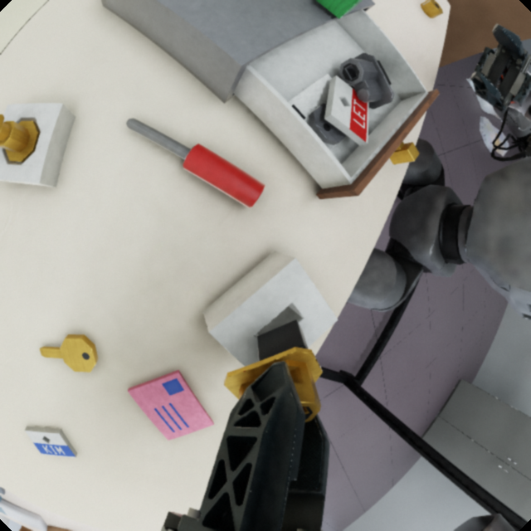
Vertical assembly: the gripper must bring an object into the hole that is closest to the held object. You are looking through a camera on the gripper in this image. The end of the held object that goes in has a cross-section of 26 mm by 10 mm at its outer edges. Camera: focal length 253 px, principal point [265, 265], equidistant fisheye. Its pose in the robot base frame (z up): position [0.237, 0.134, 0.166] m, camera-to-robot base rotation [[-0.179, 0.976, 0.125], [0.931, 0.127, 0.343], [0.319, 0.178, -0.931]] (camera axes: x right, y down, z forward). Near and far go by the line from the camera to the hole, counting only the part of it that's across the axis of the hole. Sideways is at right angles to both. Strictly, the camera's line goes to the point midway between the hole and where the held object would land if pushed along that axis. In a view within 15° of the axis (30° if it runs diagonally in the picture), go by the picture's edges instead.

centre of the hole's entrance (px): [279, 326]
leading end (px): [279, 332]
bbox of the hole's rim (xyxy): [254, 302, 303, 349]
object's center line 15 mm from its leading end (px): [282, 350]
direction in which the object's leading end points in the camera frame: [-0.08, -0.42, 0.90]
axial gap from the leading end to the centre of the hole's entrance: 5 mm
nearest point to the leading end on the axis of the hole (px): [283, 330]
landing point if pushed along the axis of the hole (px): [276, 329]
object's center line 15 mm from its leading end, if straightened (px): [289, 344]
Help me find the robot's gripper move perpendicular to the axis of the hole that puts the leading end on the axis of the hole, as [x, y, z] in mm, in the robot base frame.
[-1.8, 2.0, 0.0]
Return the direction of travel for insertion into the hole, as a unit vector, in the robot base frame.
[0.00, 0.00, -1.00]
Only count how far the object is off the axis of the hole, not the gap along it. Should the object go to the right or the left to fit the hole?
It should go to the right.
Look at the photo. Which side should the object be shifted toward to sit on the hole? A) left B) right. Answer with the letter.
B
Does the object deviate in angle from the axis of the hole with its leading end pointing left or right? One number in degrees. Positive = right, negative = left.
19
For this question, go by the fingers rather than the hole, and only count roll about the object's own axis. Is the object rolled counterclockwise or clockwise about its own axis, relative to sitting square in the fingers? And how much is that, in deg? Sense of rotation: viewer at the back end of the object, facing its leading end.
clockwise, 1°
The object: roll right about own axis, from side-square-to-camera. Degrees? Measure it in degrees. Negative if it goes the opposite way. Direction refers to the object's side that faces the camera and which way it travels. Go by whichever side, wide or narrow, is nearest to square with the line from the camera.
-16
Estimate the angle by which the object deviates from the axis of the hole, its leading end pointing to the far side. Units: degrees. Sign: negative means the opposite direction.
-3
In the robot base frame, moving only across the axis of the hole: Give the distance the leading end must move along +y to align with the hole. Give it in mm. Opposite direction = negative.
2
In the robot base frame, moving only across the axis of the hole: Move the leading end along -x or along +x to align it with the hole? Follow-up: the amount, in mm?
-x, 2 mm
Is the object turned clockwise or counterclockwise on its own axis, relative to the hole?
clockwise
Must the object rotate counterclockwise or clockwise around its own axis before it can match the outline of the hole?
counterclockwise
